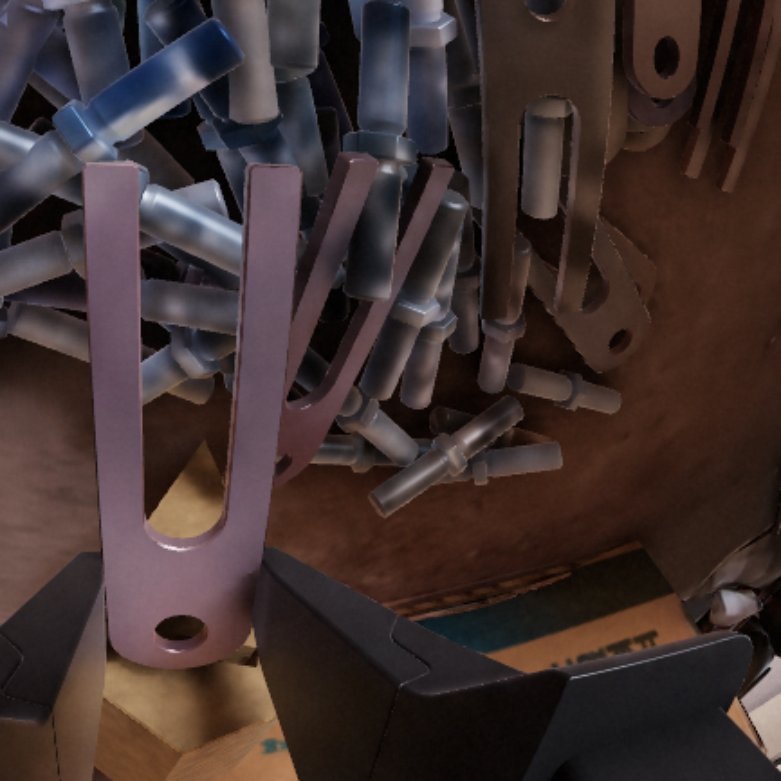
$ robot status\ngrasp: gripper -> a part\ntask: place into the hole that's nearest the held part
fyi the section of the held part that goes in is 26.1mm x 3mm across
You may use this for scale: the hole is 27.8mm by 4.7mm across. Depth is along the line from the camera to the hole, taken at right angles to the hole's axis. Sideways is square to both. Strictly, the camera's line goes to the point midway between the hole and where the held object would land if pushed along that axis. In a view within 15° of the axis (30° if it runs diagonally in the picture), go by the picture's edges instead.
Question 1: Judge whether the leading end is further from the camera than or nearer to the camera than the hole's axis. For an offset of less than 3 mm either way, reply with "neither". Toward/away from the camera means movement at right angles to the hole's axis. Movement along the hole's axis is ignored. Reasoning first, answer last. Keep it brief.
Leading end at [177, 663], hole at [191, 647]
Gap along the axis ≈ 3.6 mm
Pushed straight in, it lands at [173, 672]
Its miss has a component of 30.2 px nearer to the camera
Scale that way ≈ 4.33 px/mm
Offset = 30.2 / 4.33 = 7.0 mm
Answer: nearer
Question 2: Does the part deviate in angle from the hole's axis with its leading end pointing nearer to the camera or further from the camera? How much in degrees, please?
7° nearer
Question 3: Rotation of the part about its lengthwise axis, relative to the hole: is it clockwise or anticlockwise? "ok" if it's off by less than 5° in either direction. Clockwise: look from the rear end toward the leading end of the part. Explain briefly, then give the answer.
Across its leading end, its midline runs from [142, 664] to [213, 662]
Matched to the hole, that would run from [142, 661] to [213, 665]
So it's rolled about 7° anticlockwise
Answer: anticlockwise
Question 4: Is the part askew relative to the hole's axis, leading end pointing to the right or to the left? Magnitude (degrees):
14° right
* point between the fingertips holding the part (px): [165, 578]
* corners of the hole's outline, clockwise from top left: [124, 625], [257, 647], [257, 667], [121, 645]
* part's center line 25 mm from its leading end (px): [182, 565]
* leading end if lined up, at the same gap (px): [195, 638]
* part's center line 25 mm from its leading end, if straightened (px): [212, 591]
